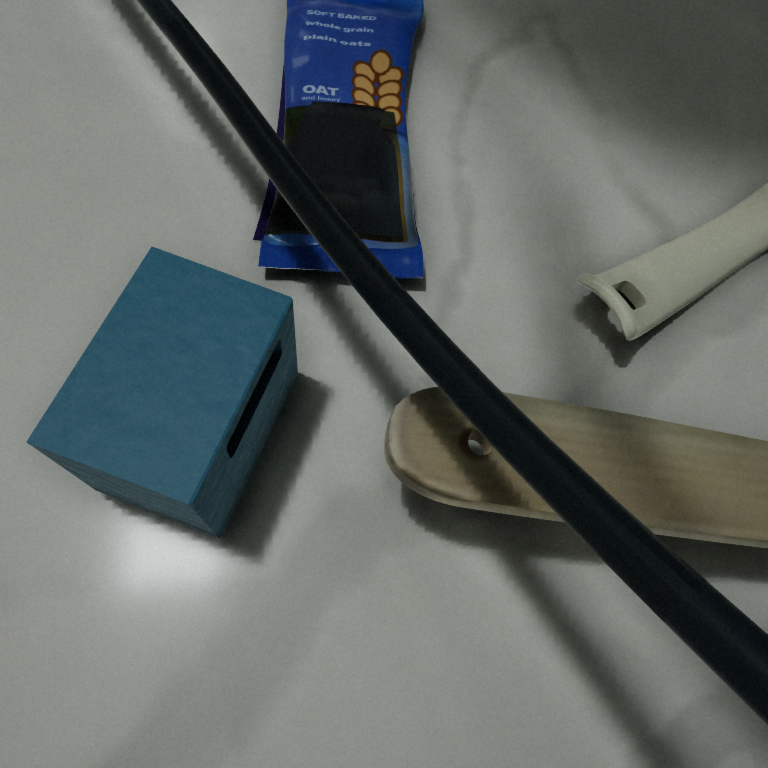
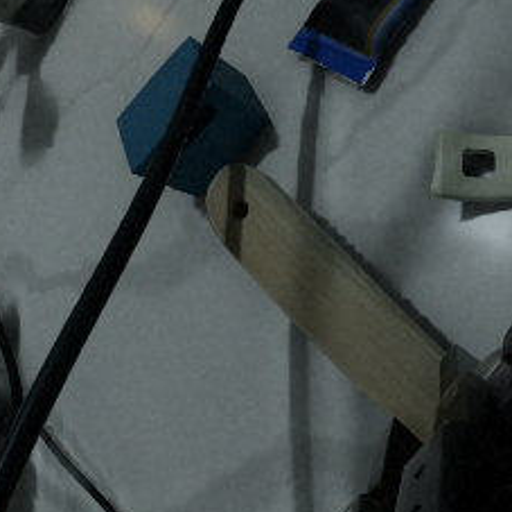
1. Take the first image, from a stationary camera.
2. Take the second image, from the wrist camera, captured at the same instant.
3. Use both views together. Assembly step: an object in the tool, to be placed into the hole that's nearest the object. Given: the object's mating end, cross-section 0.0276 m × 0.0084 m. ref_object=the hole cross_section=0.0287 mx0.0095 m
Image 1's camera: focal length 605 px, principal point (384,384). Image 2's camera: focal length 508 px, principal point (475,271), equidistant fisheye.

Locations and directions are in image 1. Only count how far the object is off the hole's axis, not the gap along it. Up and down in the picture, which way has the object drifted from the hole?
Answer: Up
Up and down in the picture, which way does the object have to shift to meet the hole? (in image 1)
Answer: Down
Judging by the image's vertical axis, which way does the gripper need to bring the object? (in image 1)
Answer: Down
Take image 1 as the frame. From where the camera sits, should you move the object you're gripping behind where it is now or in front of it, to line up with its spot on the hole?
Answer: In front
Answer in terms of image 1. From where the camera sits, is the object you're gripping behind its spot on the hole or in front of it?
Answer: Behind
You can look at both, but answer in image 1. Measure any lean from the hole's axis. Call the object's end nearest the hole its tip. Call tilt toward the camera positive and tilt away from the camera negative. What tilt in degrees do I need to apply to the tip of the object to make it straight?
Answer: -5°
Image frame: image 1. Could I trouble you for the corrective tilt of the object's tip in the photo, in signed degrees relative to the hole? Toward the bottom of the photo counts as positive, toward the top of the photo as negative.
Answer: -10°
